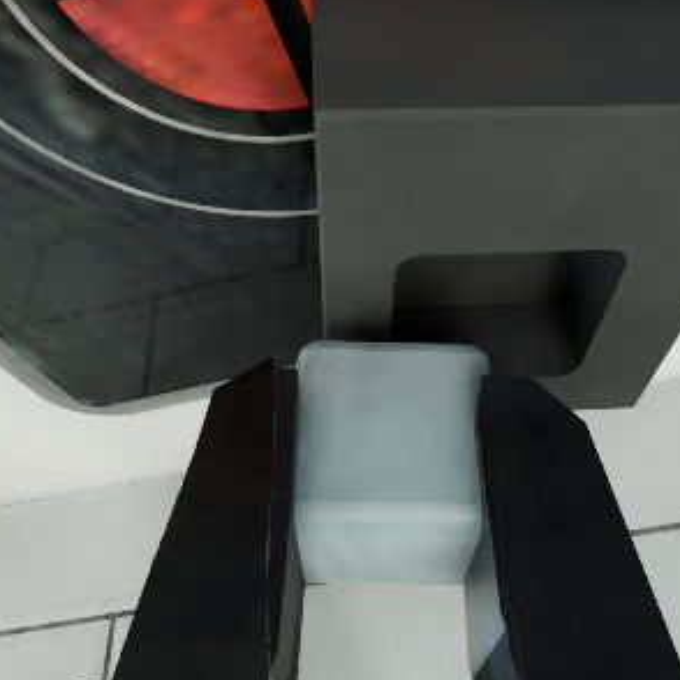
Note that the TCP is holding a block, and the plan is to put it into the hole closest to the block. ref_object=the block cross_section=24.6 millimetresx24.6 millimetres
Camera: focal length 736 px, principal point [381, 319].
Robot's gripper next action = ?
Swing the block's tail end 5 deg right, pivoting on its leading end. Move the block 16.0 mm right and 3.8 mm closer to the camera. Then push it straight in.

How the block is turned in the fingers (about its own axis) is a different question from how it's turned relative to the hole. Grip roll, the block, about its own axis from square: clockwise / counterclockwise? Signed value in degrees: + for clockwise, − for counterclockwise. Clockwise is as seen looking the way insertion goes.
0
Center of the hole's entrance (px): [497, 323]
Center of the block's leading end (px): [390, 384]
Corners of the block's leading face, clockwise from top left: [299, 333], [488, 338], [465, 426], [309, 422]
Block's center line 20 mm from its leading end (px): [389, 522]
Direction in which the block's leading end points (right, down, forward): [0.01, -0.81, 0.58]
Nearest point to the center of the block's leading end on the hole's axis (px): [503, 354]
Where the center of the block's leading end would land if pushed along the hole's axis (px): [387, 354]
